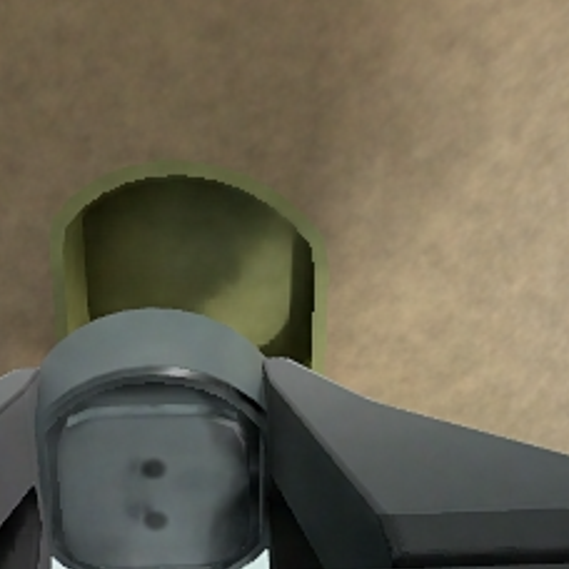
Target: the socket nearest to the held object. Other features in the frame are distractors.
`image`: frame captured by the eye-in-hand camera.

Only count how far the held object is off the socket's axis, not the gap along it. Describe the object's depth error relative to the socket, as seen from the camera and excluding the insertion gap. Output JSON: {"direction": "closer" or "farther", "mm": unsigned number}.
{"direction": "farther", "mm": 5}
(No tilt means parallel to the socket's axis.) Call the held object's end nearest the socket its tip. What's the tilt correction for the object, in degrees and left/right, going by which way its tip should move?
12° right
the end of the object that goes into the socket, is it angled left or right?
left
